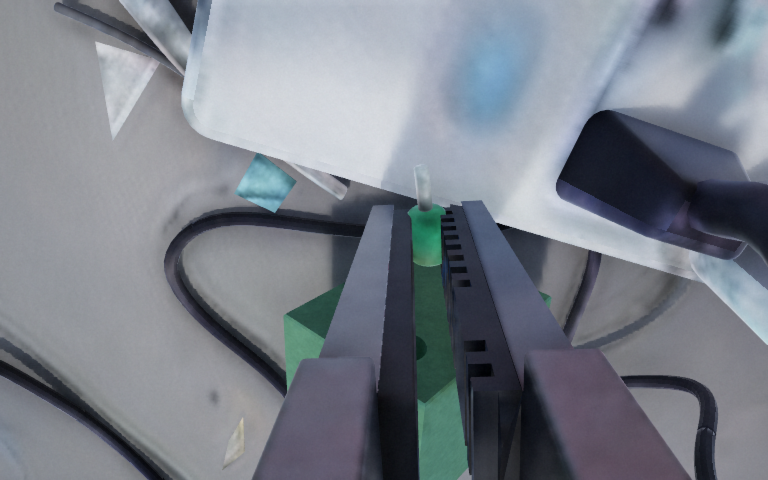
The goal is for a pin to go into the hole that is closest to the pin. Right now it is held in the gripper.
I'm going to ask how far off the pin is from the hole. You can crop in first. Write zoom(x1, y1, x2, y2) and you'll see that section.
zoom(260, 120, 540, 400)
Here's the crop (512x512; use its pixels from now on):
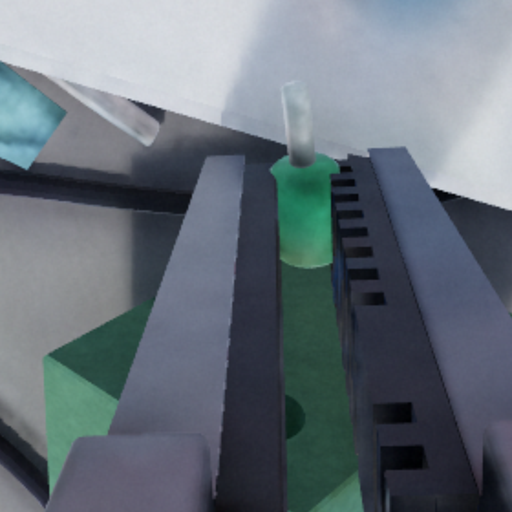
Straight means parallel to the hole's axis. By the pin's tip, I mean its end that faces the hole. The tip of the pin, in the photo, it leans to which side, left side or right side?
right
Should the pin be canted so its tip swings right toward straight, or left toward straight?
Left
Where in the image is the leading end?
(312, 252)
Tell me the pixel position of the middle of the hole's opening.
(263, 414)
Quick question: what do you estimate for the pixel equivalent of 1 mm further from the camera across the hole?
6.3
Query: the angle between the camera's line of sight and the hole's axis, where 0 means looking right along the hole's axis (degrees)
51
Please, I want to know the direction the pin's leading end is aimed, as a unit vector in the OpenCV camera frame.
[0.13, 0.88, 0.45]
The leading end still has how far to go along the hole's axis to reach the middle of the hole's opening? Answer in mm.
19.3 mm
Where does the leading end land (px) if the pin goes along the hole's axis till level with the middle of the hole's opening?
(296, 416)
